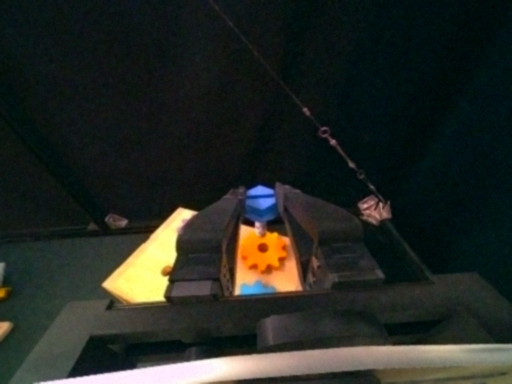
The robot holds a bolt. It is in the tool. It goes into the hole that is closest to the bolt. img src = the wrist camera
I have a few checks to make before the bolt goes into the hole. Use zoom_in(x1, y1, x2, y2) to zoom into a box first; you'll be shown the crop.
zoom_in(210, 170, 310, 270)
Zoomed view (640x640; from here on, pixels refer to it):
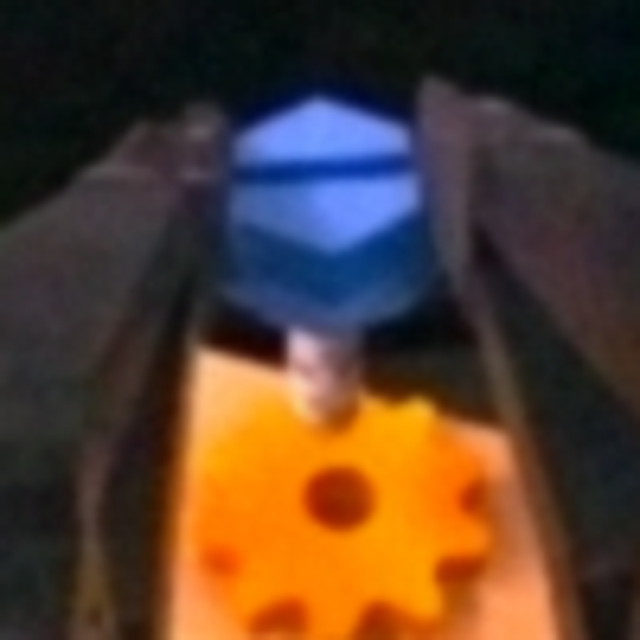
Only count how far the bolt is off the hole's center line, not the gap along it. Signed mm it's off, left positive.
2 mm
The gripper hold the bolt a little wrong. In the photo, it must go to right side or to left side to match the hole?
Right side
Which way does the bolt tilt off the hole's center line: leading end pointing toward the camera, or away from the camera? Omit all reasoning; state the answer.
away
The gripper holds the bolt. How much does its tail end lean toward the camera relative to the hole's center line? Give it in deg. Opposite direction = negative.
7
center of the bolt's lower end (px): (325, 409)
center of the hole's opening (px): (340, 496)
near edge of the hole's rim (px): (342, 530)
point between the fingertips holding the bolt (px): (322, 115)
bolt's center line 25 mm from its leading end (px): (325, 322)
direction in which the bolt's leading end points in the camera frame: [0.02, 0.70, 0.72]
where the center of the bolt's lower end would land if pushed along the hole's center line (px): (330, 497)
